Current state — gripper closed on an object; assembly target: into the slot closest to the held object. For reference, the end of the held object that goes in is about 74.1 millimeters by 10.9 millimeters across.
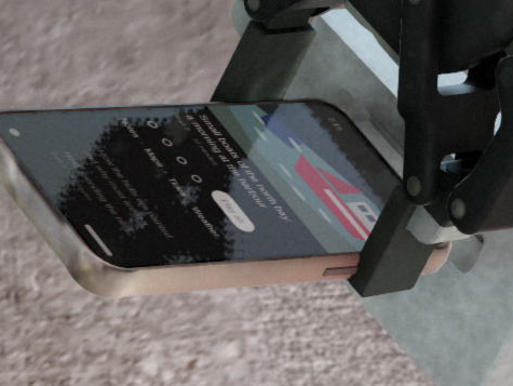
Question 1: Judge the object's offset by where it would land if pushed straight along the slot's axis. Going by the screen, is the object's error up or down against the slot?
The error is down on the screen.
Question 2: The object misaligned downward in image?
Yes
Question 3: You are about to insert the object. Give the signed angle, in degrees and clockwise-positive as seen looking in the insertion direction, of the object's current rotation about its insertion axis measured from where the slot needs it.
+3°
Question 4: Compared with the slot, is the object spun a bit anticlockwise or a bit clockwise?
clockwise
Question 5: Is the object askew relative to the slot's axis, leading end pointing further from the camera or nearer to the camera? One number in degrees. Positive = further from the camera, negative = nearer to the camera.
1
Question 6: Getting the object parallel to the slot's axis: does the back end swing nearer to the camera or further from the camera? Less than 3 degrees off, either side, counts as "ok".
ok
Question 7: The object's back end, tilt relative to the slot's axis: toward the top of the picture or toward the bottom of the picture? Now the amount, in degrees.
Up, 1 degree
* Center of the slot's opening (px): (403, 180)
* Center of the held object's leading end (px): (393, 183)
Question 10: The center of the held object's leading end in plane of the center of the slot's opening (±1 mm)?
No
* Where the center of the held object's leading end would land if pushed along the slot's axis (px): (402, 182)
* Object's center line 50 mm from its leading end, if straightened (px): (274, 193)
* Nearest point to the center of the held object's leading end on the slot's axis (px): (393, 180)
